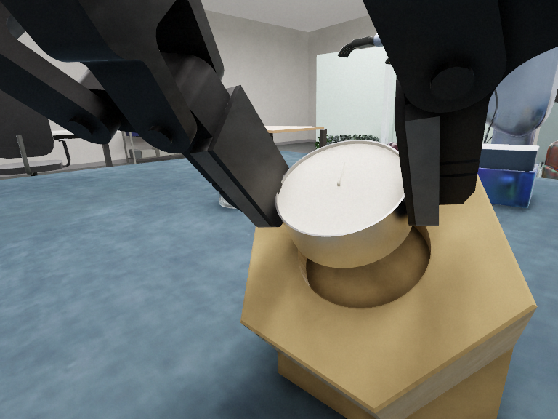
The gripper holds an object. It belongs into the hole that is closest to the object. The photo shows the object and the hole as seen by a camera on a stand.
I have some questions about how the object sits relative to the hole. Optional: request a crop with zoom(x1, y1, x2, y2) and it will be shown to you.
zoom(270, 140, 500, 370)
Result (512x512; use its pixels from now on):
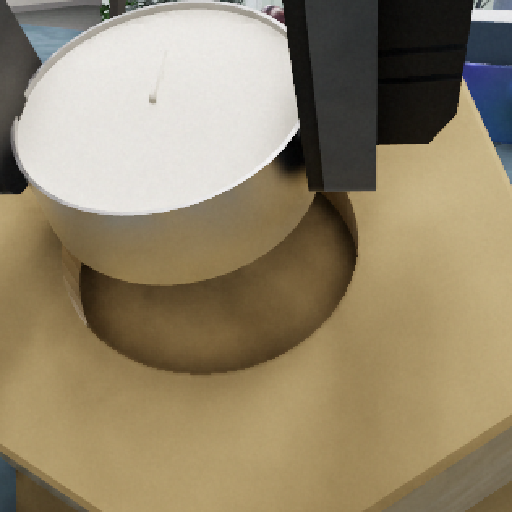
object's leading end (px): [174, 170]
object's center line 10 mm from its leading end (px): [158, 121]
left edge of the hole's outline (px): [62, 275]
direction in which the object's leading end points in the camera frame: [0.36, 0.66, 0.67]
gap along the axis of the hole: 6.5 mm
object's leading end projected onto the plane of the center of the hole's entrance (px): [183, 196]
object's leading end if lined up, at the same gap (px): [189, 208]

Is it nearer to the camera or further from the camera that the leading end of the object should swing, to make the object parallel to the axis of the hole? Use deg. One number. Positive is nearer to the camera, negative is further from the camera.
-3.6

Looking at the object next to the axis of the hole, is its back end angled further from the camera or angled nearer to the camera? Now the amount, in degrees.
3.6° further

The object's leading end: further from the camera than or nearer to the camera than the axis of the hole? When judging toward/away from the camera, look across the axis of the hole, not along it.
further

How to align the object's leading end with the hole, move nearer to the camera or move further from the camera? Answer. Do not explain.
nearer

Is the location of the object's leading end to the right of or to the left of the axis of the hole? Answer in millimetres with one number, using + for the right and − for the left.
-0.2
